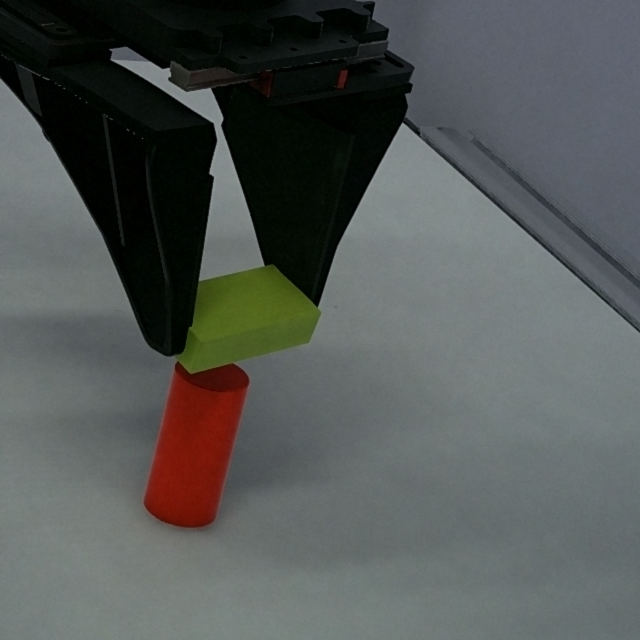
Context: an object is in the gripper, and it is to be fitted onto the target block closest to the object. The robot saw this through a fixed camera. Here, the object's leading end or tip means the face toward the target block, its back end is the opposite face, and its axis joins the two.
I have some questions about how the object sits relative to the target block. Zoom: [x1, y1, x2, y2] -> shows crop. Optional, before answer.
[120, 200, 410, 490]
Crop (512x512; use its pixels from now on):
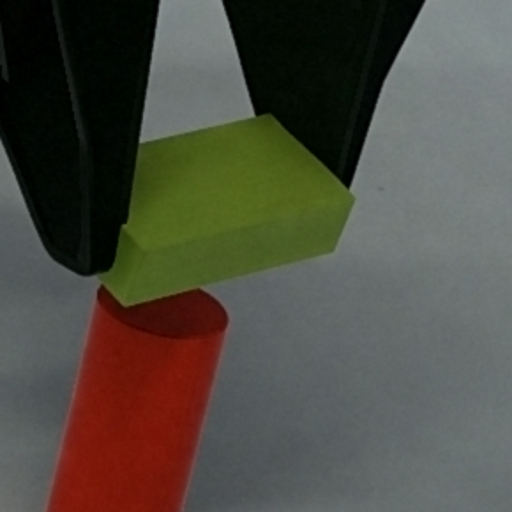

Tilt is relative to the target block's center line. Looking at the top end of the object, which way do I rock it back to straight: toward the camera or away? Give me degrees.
Away from the camera, 11°

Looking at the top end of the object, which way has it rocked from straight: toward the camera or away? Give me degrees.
Toward the camera, 11°
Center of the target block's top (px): [163, 304]
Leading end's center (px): [188, 235]
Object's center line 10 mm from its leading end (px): [205, 192]
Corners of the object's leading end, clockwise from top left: [39, 217], [250, 167], [334, 253], [123, 308]
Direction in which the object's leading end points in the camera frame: [-0.32, 0.77, 0.56]
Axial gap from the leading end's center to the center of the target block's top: 15.3 mm
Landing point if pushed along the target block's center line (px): [170, 310]
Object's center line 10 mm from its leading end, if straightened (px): [200, 185]
